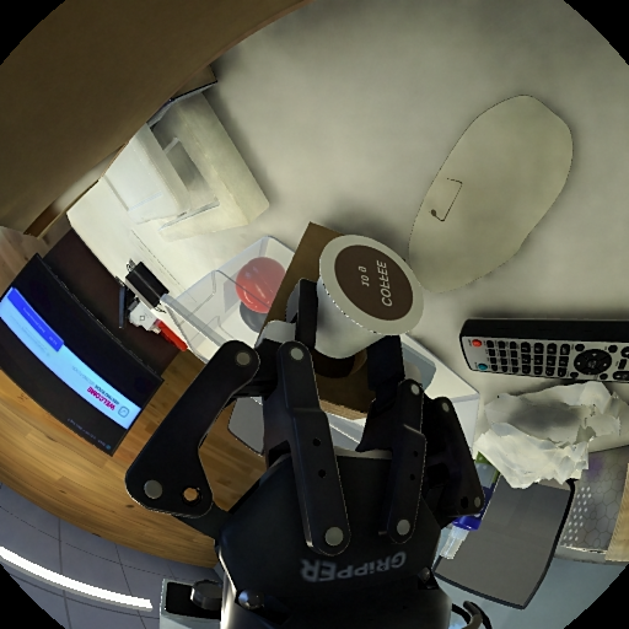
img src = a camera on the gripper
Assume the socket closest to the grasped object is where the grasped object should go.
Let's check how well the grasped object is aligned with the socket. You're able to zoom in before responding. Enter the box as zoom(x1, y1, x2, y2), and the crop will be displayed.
zoom(240, 260, 400, 420)
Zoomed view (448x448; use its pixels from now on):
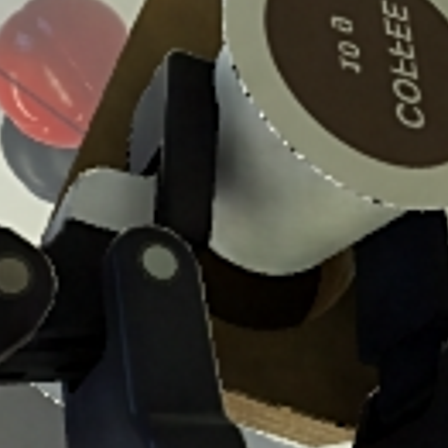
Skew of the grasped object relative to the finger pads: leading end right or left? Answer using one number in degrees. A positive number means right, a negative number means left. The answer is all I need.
4.3
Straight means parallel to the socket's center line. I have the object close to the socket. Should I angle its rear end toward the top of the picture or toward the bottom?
Bottom
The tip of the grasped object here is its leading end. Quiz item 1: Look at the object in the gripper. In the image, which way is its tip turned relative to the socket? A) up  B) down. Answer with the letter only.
B
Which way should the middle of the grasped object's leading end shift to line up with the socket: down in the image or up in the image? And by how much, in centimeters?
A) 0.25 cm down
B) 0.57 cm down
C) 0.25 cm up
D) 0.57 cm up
B
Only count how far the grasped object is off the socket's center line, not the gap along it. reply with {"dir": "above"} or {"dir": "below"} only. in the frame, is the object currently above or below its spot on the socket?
{"dir": "above"}
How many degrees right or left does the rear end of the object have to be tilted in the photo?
9.7° left.
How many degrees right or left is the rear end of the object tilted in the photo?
9.7° right.
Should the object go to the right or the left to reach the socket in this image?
The right
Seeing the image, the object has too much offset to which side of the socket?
The left
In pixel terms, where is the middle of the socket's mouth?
(261, 223)
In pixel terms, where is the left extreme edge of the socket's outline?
(154, 216)
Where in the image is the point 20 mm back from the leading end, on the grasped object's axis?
(308, 135)
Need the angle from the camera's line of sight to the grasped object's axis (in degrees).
36.7
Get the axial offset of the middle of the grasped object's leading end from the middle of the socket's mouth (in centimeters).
0.51
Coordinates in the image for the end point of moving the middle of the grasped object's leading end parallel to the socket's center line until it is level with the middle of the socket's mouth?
(255, 196)
